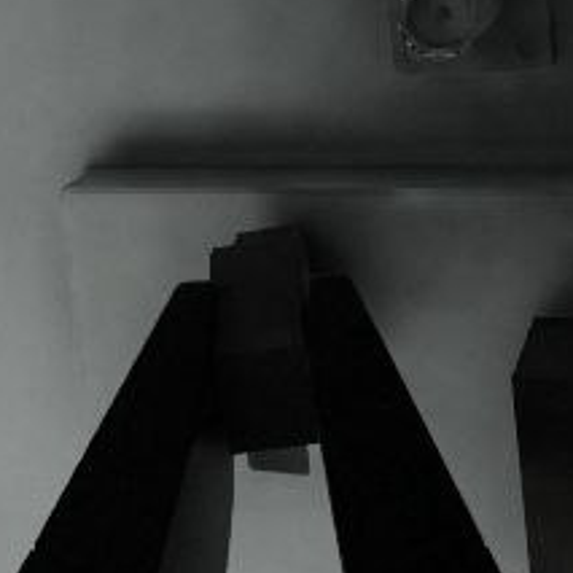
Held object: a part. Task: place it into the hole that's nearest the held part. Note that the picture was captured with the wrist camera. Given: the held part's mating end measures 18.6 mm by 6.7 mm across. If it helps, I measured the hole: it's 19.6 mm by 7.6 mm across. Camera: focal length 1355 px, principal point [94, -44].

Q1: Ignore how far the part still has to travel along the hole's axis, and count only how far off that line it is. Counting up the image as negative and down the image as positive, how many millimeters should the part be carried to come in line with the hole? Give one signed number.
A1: +12 mm
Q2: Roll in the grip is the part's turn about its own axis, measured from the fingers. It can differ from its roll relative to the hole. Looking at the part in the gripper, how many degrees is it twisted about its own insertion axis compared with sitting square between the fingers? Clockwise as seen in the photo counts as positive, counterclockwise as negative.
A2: -6°
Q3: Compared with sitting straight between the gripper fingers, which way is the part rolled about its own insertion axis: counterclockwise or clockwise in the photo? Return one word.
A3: counterclockwise
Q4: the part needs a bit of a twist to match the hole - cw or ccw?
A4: cw
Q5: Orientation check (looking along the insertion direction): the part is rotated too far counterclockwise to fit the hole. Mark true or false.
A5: True
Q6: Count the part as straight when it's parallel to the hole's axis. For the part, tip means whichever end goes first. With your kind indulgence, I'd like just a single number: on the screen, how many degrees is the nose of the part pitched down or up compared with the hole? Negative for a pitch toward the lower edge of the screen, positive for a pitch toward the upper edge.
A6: -3°
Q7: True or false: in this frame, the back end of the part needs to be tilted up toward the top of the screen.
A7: False
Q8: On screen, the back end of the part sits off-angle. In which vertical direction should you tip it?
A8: Down
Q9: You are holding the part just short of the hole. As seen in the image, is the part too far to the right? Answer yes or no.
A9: Yes
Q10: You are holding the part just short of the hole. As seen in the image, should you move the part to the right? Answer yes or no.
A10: No
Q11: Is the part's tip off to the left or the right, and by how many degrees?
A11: The left, 14°
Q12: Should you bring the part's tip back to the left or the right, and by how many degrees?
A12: The right, 14°
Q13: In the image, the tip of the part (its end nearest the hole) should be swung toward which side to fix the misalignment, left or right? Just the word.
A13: right
